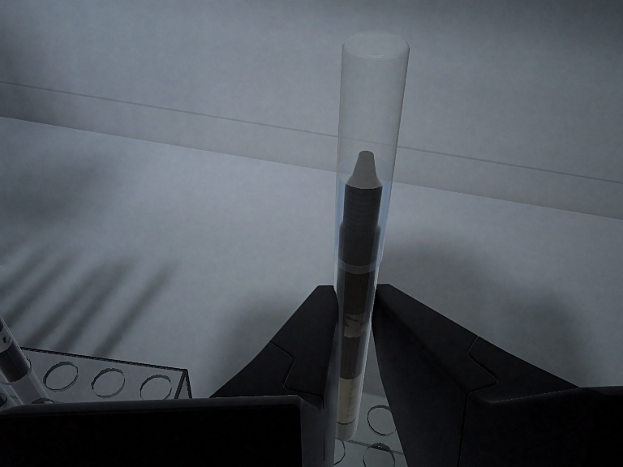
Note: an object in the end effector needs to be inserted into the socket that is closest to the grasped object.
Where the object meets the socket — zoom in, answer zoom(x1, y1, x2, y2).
zoom(280, 337, 410, 467)
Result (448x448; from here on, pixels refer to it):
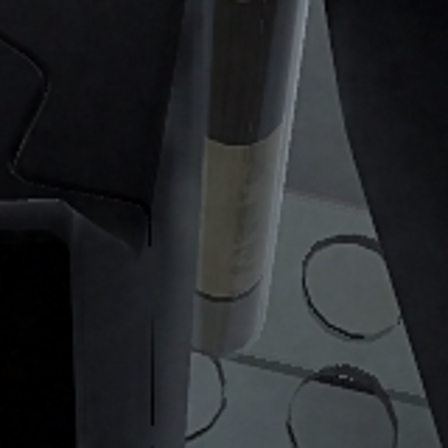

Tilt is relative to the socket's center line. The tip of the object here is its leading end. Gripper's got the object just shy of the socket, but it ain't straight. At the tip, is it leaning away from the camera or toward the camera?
Away
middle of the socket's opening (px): (170, 381)
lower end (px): (217, 312)
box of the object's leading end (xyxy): [169, 265, 265, 360]
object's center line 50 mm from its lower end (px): (240, 38)
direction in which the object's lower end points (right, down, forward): [0.01, 0.72, 0.70]
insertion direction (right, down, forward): [-0.08, 0.73, 0.68]
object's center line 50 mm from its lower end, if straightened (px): (299, 30)
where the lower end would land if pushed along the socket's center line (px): (195, 386)
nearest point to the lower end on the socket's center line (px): (190, 306)
